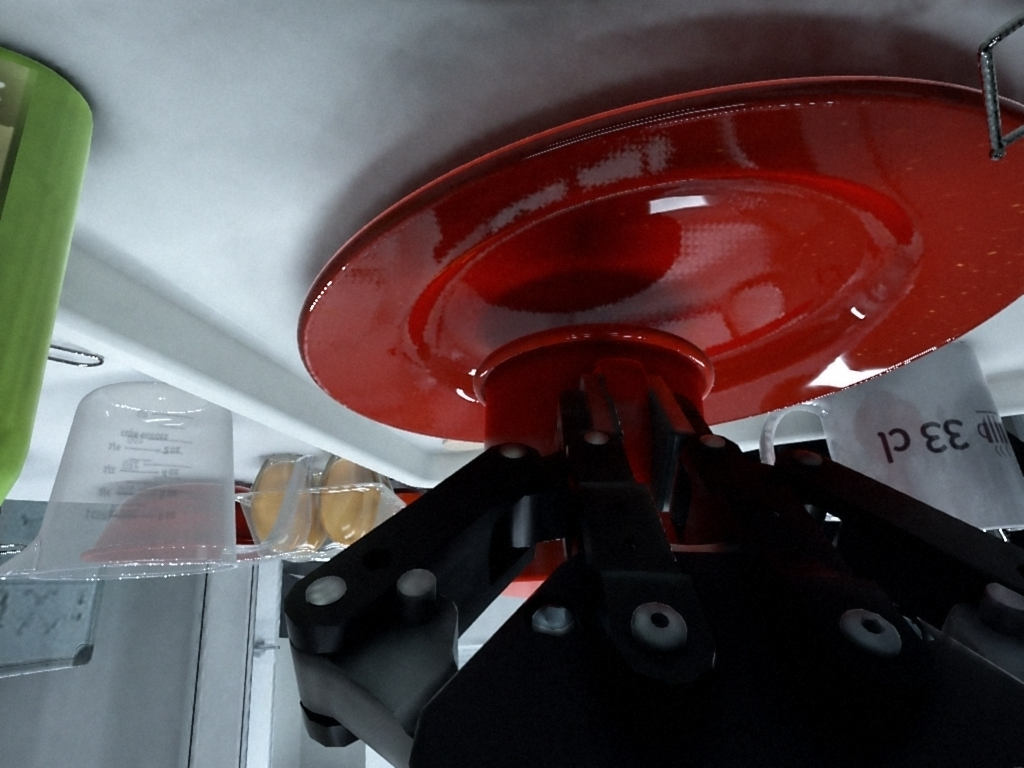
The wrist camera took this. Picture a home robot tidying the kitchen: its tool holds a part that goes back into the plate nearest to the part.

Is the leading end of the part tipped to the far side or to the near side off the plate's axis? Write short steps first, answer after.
If it were straight, the part would be seen about 70° from end-on
It's seen about 65° from end-on
Its back end leans 70 - 65 = 5° to the near side, so its leading end points to the far side
=> far side
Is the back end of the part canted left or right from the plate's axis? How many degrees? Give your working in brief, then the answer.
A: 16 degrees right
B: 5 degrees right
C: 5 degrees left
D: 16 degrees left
Leading end at [590, 378]
10 mm back along its center line: [591, 401]
If it were straight, that would be at [594, 402]
The difference has a component of 2.3 px left
At about 2.6 px/mm, that's 2.3 / 2.6 = 0.9 mm
Its back end leans asin(0.9 / 10) = 5° that way, so its leading end points right
=> C
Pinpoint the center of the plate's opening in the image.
[656, 356]
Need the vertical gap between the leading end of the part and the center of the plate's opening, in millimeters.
5.3 mm
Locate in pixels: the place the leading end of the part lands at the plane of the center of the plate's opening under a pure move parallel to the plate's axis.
[589, 365]
